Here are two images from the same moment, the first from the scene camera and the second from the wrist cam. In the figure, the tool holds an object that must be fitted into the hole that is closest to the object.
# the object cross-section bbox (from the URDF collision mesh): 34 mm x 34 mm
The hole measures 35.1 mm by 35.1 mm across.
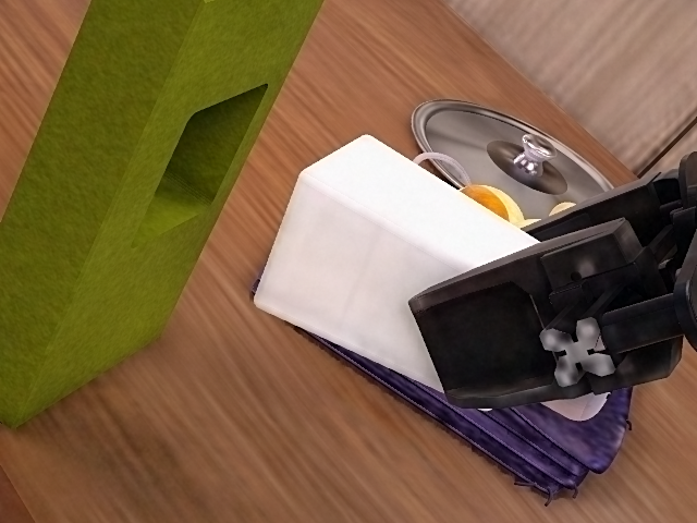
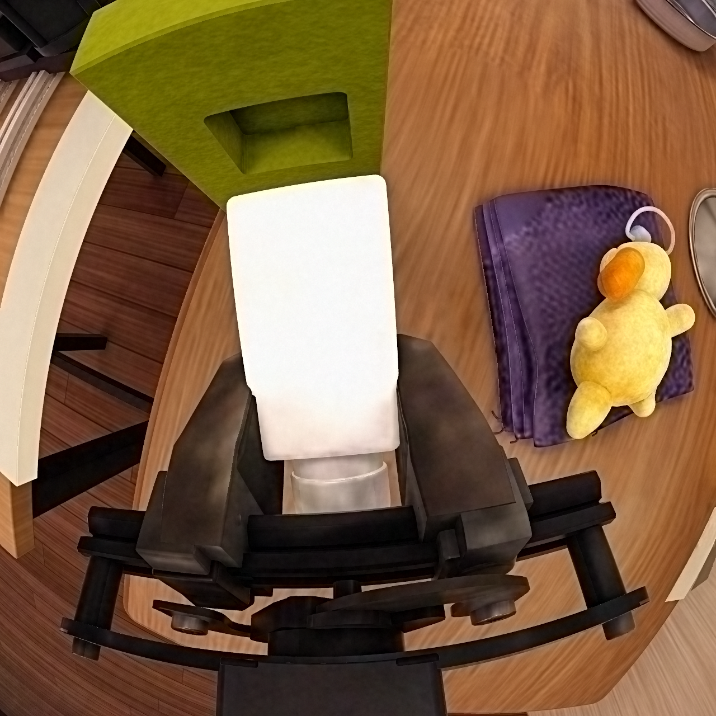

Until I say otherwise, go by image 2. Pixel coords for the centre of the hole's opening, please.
(286, 138)
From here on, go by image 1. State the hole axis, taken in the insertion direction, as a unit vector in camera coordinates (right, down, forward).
[-0.81, -0.56, 0.20]
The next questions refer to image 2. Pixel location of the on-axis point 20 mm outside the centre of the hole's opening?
(288, 203)
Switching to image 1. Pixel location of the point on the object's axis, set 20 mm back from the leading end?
(388, 259)
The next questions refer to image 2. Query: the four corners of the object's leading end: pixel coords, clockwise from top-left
(223, 195), (384, 170), (381, 234), (266, 249)
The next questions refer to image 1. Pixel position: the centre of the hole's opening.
(200, 164)
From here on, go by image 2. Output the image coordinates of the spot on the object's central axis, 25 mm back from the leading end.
(322, 313)
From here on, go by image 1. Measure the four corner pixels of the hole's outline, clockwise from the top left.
(190, 114), (270, 81), (209, 208), (127, 251)
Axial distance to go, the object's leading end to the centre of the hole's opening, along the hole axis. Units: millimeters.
25 mm
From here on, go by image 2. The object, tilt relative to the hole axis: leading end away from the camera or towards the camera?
Away
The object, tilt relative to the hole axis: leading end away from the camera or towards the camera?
Away
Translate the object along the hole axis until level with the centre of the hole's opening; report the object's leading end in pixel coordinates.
(308, 132)
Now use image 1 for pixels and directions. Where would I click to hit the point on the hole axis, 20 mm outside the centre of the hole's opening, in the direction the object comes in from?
(274, 215)
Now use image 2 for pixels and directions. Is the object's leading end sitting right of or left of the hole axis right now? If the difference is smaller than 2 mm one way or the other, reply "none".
Right
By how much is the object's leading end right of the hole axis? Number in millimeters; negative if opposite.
6
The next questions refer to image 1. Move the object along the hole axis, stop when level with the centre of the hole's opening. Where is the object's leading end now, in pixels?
(217, 153)
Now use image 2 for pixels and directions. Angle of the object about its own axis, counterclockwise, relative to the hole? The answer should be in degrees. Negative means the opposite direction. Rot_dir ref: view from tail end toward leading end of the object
0.3
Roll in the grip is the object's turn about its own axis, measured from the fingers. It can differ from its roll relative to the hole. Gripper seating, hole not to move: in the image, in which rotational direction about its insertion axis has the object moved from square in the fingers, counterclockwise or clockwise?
Counterclockwise
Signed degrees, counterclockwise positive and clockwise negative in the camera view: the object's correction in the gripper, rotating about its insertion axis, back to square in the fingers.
-1.9°
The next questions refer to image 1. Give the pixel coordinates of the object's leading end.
(308, 216)
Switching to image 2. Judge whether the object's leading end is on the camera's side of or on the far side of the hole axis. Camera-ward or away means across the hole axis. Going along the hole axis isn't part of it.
Camera's side
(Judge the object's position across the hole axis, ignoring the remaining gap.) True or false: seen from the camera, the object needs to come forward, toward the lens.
False
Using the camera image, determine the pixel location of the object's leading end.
(314, 215)
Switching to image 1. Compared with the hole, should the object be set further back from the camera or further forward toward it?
Further forward
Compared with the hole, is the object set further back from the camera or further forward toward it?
Further back
